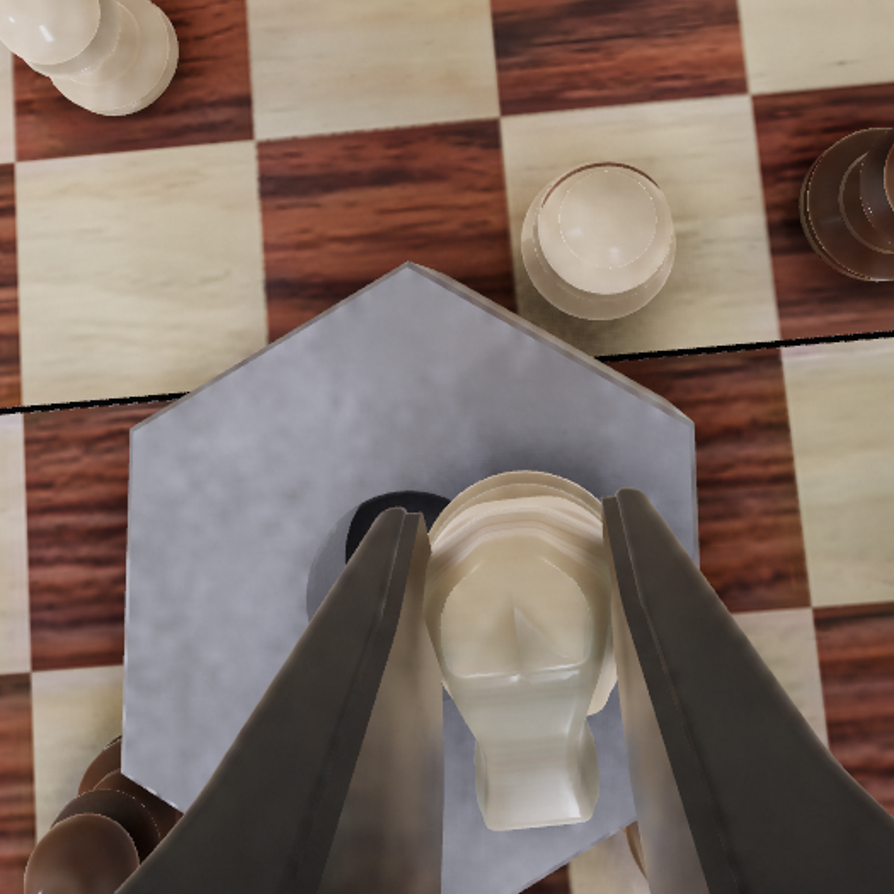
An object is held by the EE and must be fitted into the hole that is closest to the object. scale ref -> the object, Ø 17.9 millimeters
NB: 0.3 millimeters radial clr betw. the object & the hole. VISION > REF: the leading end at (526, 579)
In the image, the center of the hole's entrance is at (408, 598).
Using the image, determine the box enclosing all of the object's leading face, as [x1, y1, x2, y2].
[418, 469, 634, 692]
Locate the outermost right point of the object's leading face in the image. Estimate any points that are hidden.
(634, 580)
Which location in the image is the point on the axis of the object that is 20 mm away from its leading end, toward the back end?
(525, 642)
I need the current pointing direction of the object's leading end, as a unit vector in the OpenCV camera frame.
[0.03, 0.14, 0.99]
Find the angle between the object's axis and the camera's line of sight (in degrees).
12
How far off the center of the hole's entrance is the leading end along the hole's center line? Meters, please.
Unclear from nearly end-on: probably 0.0020 to 0.0160 m. A look from the side would help.
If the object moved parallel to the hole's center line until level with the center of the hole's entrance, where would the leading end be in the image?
(528, 561)
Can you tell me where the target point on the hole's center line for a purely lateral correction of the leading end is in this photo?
(397, 619)
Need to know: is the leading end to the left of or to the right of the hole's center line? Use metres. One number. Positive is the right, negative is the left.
0.0108
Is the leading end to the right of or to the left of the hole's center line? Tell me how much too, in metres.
0.0108 m right
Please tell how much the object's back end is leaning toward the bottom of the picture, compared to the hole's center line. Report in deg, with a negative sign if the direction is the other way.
1
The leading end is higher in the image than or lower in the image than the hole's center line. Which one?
Higher
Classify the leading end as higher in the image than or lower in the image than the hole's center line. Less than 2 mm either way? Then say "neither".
Higher
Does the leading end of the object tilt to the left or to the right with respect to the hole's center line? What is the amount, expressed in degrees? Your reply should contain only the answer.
1° left
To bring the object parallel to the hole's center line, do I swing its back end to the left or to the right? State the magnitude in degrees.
1° left
